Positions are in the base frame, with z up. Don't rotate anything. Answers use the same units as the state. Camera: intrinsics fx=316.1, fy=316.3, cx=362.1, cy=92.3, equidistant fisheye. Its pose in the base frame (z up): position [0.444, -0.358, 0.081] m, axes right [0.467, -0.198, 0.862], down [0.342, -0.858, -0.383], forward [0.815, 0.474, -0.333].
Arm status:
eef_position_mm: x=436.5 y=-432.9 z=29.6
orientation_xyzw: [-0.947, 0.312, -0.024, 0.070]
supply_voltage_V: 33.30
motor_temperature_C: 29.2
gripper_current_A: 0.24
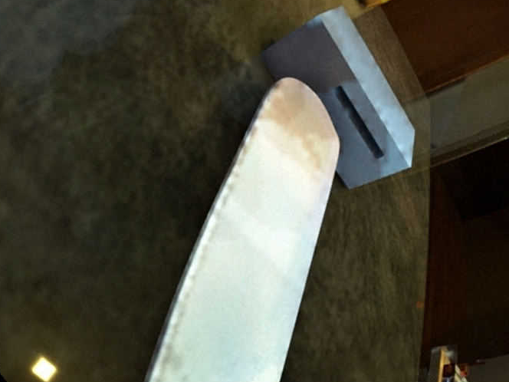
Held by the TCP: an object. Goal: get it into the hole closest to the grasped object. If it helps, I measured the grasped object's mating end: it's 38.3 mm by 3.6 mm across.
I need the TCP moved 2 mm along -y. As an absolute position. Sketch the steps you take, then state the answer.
Now at x=436.5 y=-432.9 z=29.6
Move by x=0.0 y=-2.0 z=0.0
x: 436.5 + 0.0 = 436.5
y: -432.9 - 2.0 = -434.9
z: 29.6 + 0.0 = 29.6
=> x=436.5 y=-434.9 z=29.6
